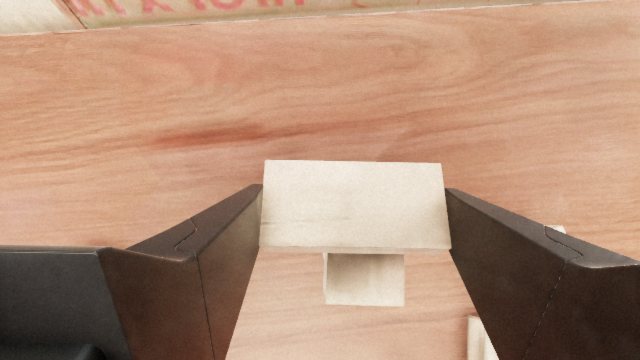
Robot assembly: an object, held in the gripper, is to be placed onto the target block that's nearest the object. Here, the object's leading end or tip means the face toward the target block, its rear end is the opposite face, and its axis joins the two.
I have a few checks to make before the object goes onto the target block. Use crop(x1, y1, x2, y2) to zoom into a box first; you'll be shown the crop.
crop(170, 40, 480, 350)
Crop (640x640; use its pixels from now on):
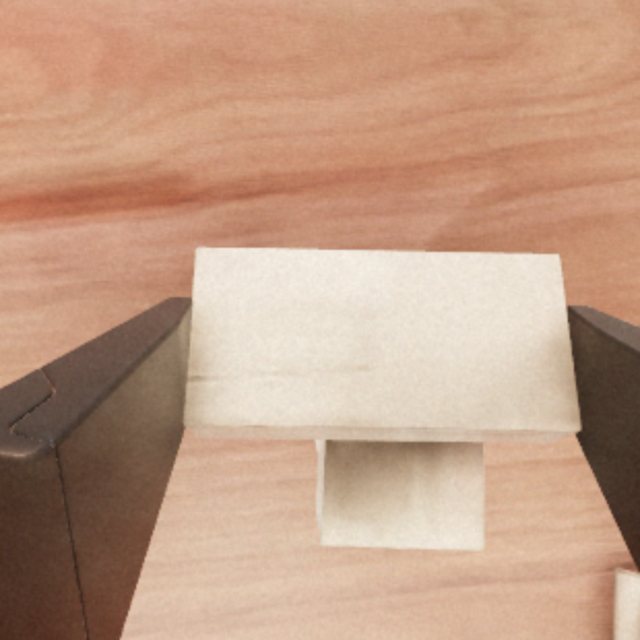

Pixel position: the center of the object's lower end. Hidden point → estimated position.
(371, 357)

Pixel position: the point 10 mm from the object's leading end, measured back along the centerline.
(378, 342)

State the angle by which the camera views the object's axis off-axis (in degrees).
16 degrees

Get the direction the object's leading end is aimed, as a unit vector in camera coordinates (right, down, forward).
[-0.02, 0.34, 0.94]

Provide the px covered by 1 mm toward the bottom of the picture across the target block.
5.6

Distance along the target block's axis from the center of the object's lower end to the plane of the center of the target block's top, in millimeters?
Hard to tell when looking along the axis: about 0 to 13 mm. A side view would help.

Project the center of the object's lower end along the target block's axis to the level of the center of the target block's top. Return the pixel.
(368, 358)

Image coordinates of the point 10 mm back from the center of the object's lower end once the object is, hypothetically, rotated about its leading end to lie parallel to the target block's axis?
(379, 356)

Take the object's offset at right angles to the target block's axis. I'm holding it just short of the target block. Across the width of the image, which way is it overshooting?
To the left.

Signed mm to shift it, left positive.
-6 mm

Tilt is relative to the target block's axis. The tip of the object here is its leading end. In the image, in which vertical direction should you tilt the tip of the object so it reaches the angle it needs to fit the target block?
Up

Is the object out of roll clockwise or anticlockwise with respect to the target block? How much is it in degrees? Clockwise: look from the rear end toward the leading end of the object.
0 degrees

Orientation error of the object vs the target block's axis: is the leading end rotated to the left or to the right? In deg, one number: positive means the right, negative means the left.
0

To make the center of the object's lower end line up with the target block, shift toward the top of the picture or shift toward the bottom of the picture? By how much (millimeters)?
down, 20 mm

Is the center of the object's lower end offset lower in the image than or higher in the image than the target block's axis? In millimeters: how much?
higher, 20 mm
